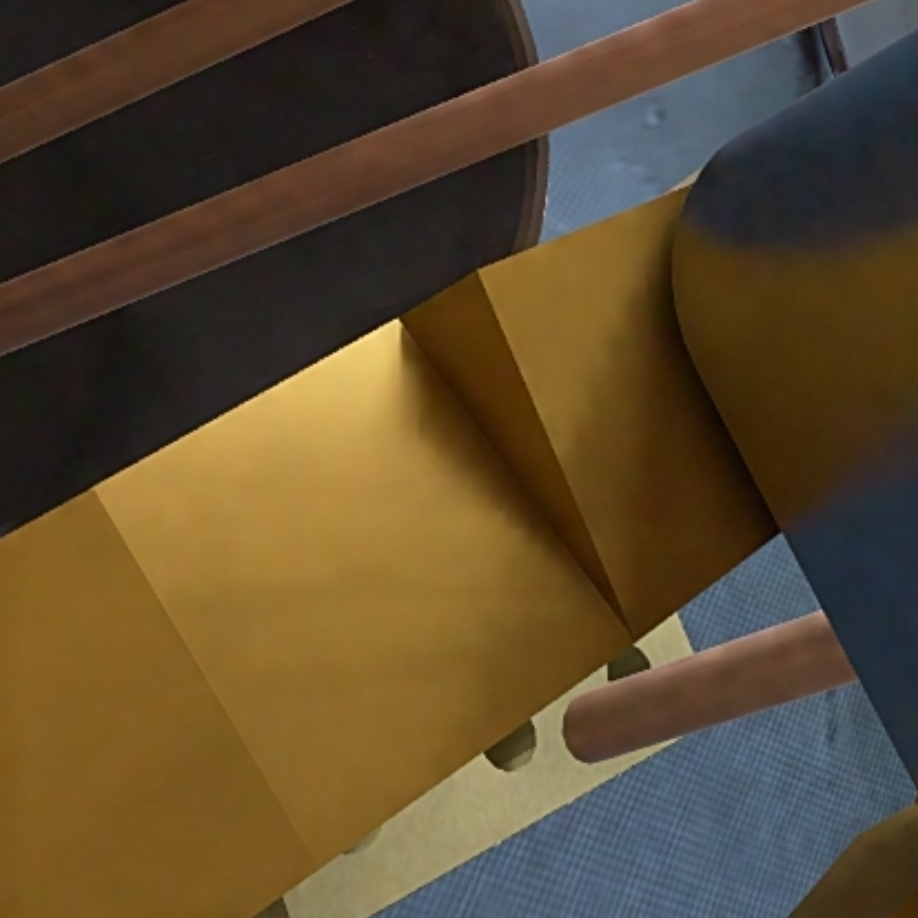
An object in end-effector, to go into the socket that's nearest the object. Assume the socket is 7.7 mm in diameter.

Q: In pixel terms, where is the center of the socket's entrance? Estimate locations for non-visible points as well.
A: (507, 734)

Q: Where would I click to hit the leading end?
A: (587, 728)

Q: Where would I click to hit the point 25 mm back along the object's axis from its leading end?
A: (765, 669)

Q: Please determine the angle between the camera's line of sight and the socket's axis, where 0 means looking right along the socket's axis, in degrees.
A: 46°

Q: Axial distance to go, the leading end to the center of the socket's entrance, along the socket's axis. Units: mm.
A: 9.9 mm

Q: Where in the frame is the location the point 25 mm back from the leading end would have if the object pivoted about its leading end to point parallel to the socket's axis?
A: (781, 626)

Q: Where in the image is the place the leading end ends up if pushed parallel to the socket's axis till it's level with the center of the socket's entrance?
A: (514, 766)

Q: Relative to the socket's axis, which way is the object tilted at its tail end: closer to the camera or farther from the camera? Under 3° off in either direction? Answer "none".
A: closer

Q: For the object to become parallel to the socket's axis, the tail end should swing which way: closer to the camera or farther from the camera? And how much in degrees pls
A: farther, 10°

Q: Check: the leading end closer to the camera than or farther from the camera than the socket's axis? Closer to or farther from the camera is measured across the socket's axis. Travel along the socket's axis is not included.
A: closer

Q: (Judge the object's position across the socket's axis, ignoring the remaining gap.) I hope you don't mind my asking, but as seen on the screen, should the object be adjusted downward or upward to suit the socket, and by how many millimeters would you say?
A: Upward, 3.2 mm
